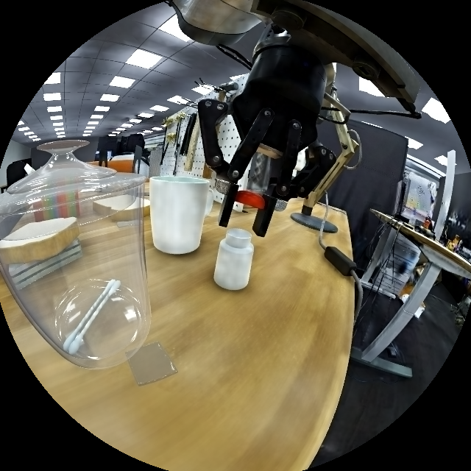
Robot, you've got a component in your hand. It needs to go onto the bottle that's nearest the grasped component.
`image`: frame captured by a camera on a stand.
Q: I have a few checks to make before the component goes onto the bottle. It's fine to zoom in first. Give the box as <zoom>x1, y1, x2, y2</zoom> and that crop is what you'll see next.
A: <zoom>200, 160, 300, 260</zoom>
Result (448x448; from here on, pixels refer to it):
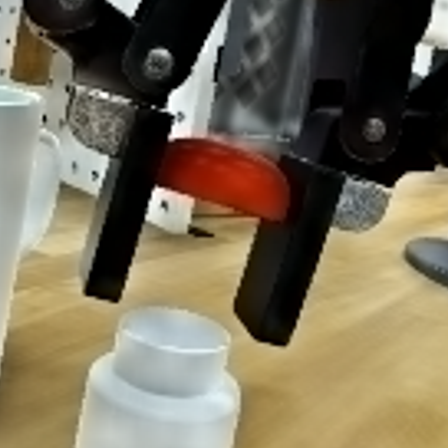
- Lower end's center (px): (212, 202)
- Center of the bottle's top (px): (175, 326)
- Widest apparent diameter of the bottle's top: 112 px
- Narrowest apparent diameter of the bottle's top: 40 px
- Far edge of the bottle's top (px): (179, 308)
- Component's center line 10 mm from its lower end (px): (226, 155)
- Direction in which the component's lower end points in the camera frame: [-0.28, 0.94, 0.20]
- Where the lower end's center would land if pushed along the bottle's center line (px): (194, 305)
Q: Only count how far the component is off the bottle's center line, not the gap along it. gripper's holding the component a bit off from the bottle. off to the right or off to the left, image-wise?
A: to the right
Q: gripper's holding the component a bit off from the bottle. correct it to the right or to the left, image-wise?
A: to the left
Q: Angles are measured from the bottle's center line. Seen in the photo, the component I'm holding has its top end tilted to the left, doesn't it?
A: No
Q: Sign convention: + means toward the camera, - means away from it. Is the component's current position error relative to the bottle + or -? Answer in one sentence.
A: The error is -.
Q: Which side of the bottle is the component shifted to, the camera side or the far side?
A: The far side, 15 mm.
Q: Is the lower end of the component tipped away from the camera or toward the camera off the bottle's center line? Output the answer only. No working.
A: Toward
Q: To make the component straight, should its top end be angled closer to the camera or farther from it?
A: It should be angled closer to the camera.
